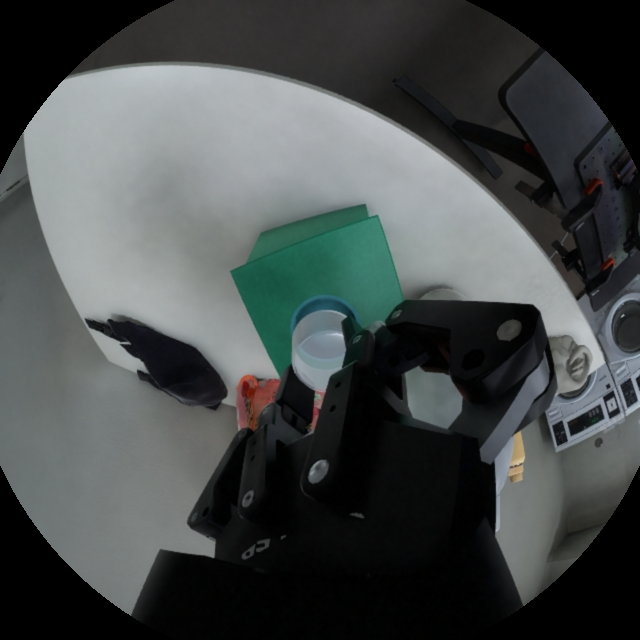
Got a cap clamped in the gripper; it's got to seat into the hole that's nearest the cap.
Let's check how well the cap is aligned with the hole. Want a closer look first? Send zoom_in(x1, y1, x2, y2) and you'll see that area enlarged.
zoom_in(260, 270, 390, 400)
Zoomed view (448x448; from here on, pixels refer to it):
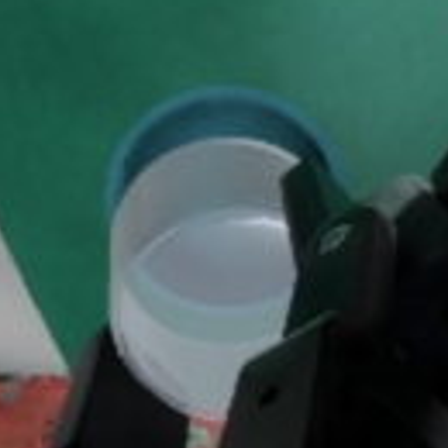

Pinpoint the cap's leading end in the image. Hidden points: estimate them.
(227, 249)

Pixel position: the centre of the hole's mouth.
(226, 207)

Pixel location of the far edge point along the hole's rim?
(225, 307)

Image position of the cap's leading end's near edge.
(228, 136)

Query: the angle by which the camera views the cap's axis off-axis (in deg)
28 deg

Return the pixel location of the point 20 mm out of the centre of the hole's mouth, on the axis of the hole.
(226, 247)

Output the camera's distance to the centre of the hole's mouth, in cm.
17.6 cm

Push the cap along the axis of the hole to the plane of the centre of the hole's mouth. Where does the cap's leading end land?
(227, 216)

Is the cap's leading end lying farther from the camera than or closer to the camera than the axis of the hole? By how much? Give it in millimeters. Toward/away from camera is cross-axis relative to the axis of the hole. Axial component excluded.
farther, 2.0 mm

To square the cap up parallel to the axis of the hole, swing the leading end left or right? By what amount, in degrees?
right, 4 deg

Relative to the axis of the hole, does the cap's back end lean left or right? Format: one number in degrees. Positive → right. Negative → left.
4

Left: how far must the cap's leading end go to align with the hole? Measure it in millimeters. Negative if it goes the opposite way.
0.3
